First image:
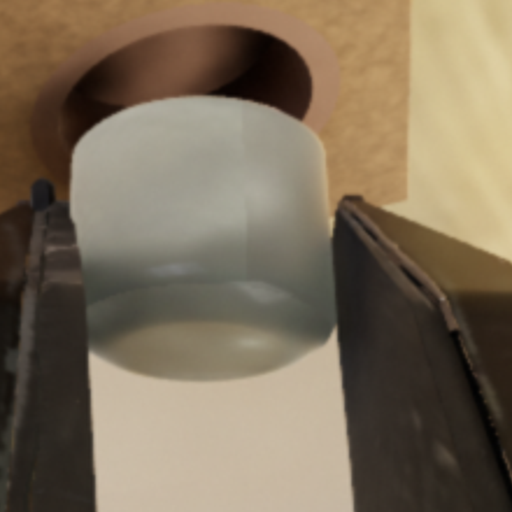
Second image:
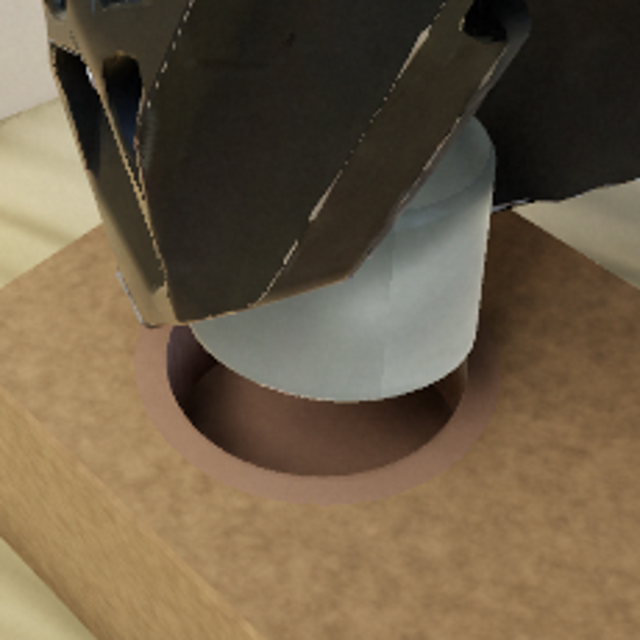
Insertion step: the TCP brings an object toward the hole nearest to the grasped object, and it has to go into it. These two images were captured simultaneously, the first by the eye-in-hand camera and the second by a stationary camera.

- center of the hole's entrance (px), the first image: (185, 114)
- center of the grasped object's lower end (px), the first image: (196, 159)
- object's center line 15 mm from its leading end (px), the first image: (199, 319)
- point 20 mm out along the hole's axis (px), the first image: (230, 301)
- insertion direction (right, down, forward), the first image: [-0.11, -0.81, 0.58]
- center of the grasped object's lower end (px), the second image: (327, 315)
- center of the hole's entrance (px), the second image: (313, 357)
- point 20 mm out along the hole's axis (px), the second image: (308, 178)
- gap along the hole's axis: 6.5 mm
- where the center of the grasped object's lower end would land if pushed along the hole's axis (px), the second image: (328, 370)
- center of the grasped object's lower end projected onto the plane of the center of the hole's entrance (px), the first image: (183, 102)
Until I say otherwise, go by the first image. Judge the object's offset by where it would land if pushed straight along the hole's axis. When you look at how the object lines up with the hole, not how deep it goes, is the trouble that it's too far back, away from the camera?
No
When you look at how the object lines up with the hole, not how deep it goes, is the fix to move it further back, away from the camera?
Yes
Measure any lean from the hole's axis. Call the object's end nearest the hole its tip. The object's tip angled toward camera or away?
toward
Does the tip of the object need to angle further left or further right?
Further left
